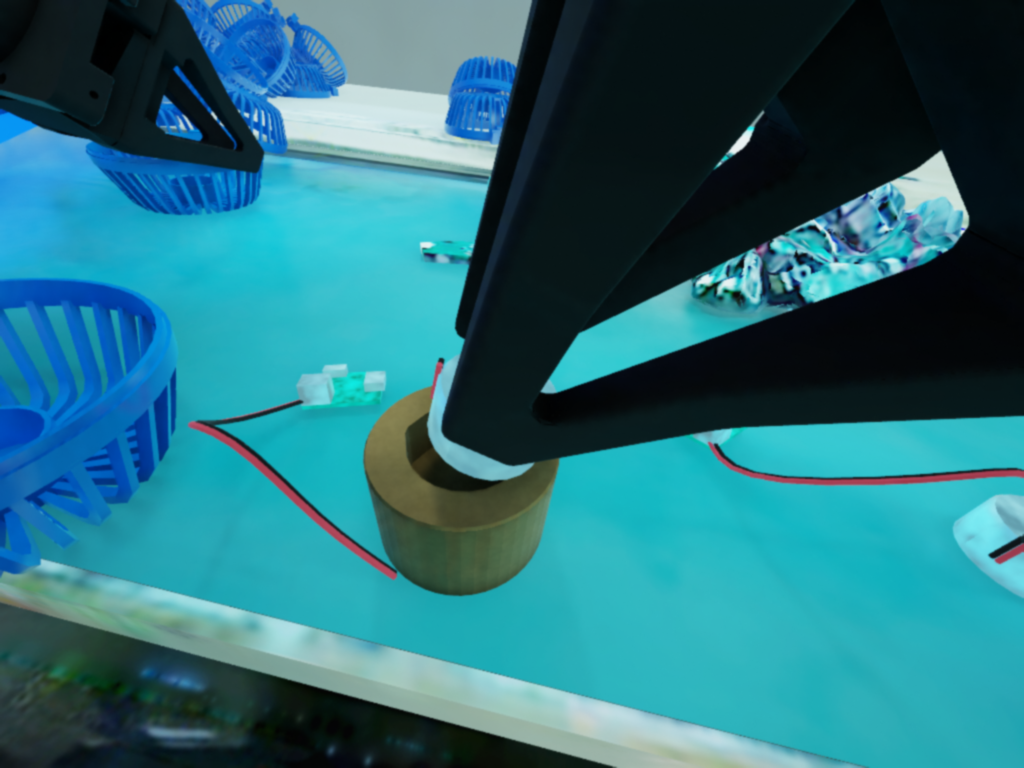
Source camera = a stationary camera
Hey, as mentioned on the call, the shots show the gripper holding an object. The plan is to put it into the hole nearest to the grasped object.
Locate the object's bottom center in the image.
(486, 429)
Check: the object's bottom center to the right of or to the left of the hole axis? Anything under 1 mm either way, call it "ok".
Right
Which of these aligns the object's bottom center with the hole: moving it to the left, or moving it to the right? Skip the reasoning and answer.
Left
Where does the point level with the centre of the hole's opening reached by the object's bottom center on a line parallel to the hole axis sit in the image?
(485, 440)
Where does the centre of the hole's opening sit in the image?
(464, 441)
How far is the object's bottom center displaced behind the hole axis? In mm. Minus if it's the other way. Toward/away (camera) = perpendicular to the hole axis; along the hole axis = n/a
0.4
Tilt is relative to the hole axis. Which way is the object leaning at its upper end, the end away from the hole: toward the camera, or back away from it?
Toward the camera
